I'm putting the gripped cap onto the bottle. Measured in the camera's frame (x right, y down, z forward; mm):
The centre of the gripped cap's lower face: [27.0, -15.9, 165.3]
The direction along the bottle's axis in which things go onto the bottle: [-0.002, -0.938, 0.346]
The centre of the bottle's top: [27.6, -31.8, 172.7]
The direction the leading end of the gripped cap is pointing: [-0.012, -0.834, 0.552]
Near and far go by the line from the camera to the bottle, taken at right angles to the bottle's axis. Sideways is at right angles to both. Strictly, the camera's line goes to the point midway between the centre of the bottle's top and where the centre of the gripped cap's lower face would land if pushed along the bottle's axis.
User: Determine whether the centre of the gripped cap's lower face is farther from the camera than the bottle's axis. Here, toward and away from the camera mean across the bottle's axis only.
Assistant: no
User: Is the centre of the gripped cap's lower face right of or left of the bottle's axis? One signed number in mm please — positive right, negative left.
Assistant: 0
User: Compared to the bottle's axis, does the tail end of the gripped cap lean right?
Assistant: yes
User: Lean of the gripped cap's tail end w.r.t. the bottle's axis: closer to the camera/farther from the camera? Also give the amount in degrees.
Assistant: 13° closer
